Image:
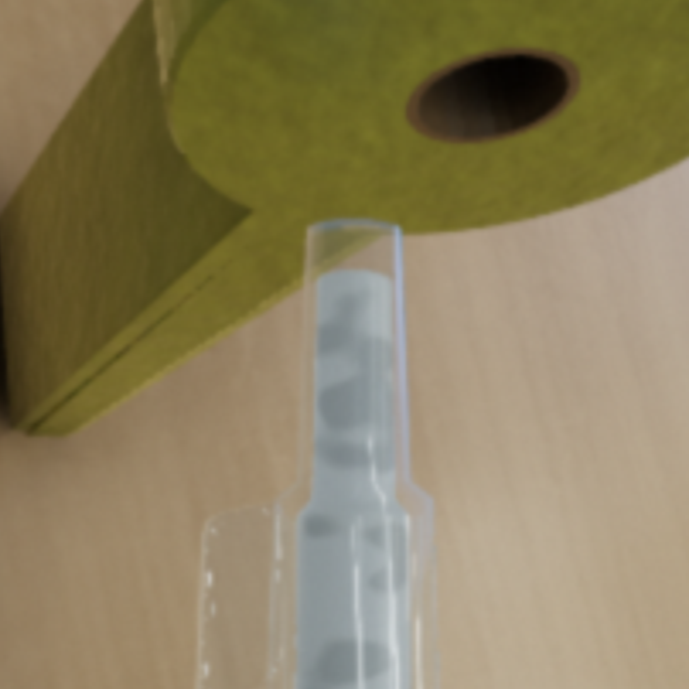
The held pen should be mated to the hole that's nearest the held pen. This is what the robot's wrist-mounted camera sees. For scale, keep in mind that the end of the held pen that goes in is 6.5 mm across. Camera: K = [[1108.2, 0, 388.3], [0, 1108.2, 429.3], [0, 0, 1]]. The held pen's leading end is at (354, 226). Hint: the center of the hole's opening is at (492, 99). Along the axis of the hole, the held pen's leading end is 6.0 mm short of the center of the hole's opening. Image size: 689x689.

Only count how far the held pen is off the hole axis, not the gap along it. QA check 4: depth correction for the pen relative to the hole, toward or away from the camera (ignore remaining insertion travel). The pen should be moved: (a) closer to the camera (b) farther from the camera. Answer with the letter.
a

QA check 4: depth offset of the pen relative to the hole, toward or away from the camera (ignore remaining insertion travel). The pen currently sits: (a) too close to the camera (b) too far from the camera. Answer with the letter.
b

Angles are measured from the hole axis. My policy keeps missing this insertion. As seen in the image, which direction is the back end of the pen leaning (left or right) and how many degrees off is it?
Left, 9 degrees

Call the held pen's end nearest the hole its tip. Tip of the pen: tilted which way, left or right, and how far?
9° to the right

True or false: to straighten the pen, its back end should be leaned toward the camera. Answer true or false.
true

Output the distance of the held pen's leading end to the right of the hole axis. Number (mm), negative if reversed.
-9.2

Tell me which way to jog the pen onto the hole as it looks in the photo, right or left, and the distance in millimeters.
Right, 9.2 millimeters
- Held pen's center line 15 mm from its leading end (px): (354, 481)
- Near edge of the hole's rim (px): (491, 57)
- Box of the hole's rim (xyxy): [417, 54, 568, 138]
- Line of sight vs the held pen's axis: 75°
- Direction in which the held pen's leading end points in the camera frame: [0.00, -1.00, 0.09]
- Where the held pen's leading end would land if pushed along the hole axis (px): (340, 134)
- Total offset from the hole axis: 9.3 mm
